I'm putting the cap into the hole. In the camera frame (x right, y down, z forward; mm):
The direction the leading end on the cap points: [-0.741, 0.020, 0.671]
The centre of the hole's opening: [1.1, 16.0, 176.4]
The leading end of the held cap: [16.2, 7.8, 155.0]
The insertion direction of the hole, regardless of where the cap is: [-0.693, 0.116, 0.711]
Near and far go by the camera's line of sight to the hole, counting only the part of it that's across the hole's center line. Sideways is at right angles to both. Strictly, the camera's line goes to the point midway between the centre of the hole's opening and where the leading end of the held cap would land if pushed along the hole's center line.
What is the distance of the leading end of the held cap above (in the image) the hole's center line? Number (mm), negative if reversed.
+5.2
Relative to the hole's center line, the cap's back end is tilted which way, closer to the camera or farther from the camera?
farther
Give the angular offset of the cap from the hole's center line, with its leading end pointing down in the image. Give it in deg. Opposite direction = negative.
-6
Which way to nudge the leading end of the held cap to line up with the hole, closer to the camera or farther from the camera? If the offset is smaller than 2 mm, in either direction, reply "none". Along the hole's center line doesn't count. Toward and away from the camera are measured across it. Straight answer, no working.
farther
